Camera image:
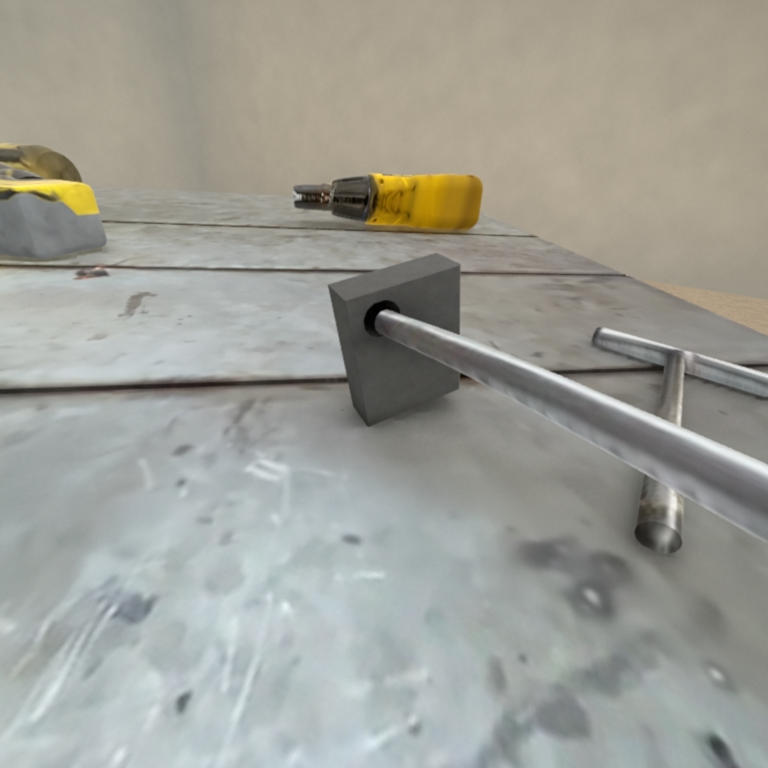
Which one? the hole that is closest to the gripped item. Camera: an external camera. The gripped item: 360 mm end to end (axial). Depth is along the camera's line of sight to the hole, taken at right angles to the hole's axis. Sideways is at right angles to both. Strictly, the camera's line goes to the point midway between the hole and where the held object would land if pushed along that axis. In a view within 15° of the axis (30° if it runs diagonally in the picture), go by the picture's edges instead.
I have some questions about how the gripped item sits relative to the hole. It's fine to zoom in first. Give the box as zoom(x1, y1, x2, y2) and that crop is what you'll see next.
zoom(330, 270, 430, 370)
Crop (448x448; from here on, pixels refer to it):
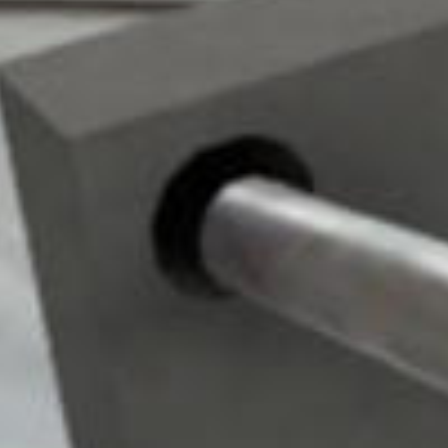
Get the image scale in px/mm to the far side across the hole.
9.8
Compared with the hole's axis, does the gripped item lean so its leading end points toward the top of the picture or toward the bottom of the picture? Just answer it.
Down
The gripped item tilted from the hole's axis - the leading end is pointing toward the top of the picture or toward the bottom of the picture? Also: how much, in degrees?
Down, 6°
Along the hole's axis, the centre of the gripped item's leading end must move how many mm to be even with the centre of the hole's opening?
1.6 mm
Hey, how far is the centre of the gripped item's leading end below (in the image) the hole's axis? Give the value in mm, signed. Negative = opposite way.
+0.1
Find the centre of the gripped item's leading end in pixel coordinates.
(249, 233)
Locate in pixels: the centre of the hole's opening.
(234, 219)
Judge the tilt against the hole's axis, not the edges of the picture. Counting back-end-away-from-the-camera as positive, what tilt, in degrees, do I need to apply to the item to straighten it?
8 degrees
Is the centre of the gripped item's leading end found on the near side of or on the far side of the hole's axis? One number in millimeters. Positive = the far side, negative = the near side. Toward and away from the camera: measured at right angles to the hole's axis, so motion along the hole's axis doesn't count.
+1.0
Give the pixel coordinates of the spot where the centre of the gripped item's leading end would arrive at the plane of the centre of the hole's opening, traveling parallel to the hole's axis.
(241, 226)
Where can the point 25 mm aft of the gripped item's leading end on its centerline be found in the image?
(399, 311)
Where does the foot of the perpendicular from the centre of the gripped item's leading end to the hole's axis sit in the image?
(243, 226)
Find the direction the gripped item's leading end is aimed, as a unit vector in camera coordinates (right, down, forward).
[-0.42, -0.35, 0.83]
